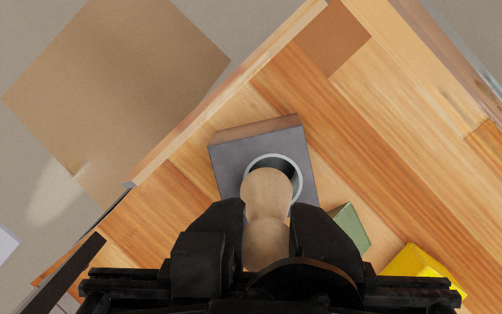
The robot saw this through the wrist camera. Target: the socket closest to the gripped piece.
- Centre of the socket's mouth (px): (272, 182)
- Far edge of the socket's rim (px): (273, 207)
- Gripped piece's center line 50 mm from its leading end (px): (266, 245)
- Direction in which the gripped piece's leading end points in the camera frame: [0.03, -0.29, 0.96]
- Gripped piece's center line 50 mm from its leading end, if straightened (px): (267, 239)
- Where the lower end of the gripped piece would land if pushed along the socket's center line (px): (266, 187)
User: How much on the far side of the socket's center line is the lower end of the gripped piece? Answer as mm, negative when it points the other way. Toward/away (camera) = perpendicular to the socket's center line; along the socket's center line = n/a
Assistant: 2
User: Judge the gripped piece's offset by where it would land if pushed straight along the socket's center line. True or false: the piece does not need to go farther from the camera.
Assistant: True
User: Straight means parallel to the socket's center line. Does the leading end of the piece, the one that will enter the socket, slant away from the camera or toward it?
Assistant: toward
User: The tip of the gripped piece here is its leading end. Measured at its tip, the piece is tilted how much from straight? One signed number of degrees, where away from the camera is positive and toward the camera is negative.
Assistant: -2.9°
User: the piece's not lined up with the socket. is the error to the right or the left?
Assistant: to the left
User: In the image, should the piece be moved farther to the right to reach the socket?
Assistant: Yes
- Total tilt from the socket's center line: 2.9°
